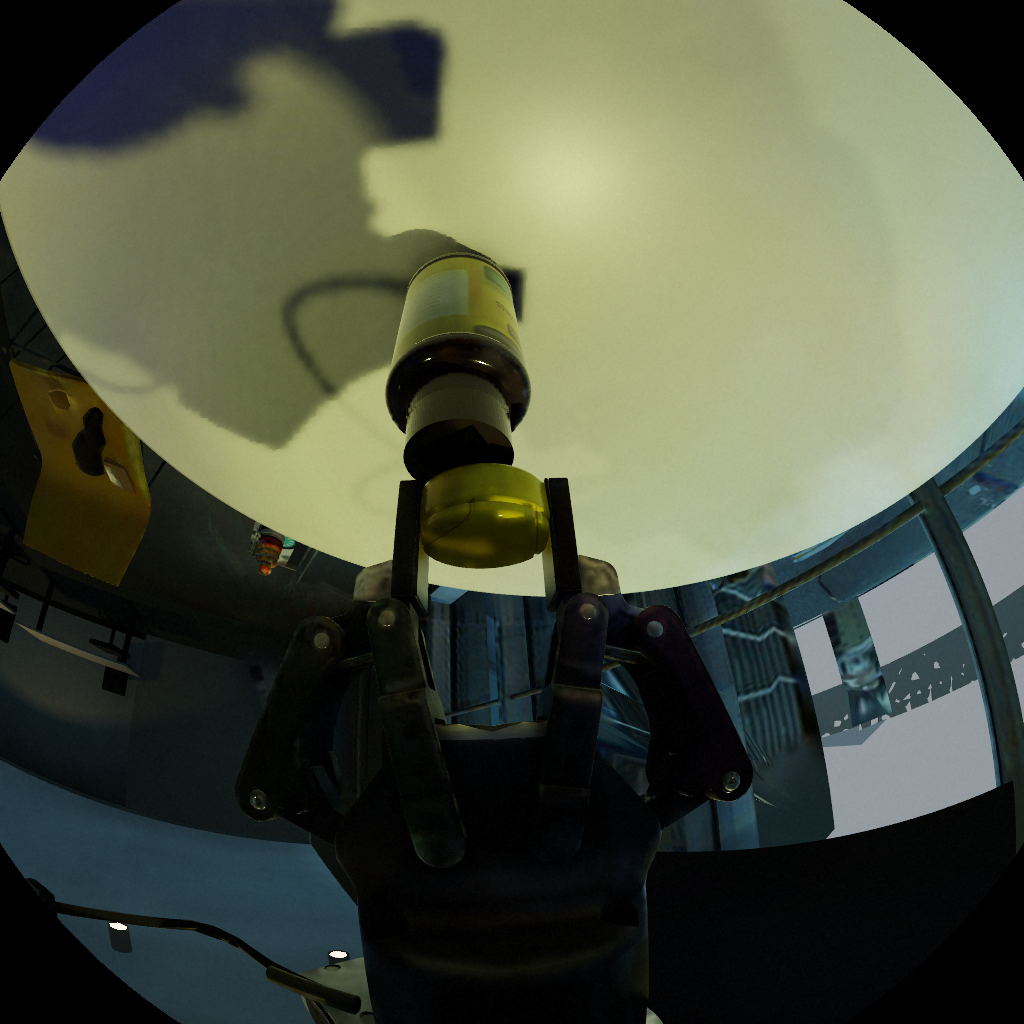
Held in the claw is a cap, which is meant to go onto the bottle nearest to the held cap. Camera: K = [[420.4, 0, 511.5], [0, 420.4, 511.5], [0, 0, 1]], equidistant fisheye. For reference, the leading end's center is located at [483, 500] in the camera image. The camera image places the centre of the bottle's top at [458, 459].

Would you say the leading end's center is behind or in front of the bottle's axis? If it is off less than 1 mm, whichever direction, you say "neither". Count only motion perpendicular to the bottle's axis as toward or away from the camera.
Behind
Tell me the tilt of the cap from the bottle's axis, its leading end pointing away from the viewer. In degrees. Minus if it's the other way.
-5
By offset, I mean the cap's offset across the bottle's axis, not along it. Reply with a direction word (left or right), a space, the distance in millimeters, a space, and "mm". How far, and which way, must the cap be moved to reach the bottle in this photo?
left 7.4 mm
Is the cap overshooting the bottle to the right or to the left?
right
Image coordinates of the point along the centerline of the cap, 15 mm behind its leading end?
[485, 543]
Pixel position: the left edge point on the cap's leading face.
[420, 501]
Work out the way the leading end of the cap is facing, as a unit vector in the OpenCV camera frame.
[-0.07, -0.88, 0.48]
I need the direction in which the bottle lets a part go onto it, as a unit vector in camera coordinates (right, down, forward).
[-0.08, -0.83, 0.56]
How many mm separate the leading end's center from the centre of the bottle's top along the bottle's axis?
4.9 mm
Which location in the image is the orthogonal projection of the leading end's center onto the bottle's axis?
[458, 472]
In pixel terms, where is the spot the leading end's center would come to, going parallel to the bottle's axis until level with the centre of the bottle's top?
[483, 487]
